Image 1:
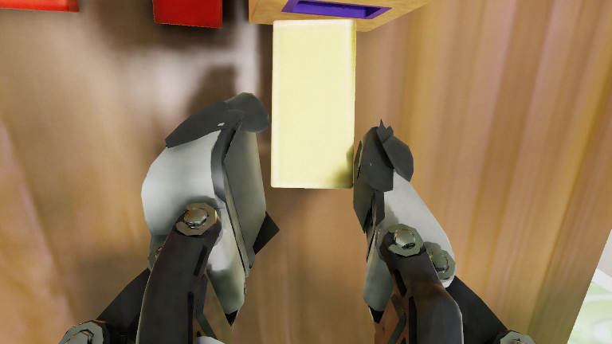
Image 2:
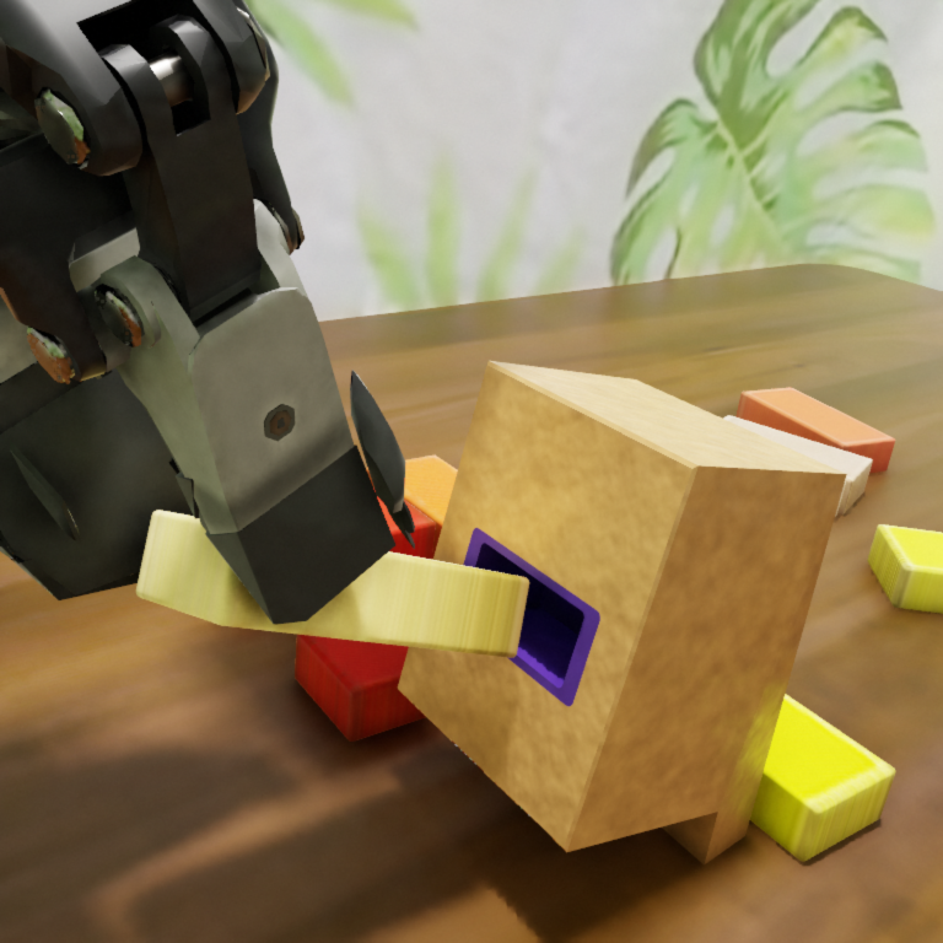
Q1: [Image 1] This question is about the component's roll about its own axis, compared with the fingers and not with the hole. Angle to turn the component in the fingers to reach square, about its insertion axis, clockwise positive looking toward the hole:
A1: +3°

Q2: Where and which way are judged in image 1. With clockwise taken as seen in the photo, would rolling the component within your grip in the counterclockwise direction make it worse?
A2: Yes

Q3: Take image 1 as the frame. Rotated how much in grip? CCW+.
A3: +3°

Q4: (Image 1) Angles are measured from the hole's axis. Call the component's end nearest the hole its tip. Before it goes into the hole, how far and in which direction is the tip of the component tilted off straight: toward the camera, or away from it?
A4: 9° away from the camera

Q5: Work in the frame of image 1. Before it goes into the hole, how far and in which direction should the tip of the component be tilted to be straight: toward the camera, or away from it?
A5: 9° toward the camera

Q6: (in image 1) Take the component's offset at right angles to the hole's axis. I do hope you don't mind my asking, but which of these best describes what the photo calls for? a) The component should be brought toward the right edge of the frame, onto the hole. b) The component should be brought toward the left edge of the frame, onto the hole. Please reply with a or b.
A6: a

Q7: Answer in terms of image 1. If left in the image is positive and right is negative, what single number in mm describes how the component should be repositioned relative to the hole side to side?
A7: -7.1 mm

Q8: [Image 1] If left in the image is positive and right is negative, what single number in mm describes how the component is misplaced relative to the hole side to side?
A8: +7.1 mm

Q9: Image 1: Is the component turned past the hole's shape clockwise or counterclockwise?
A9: counterclockwise
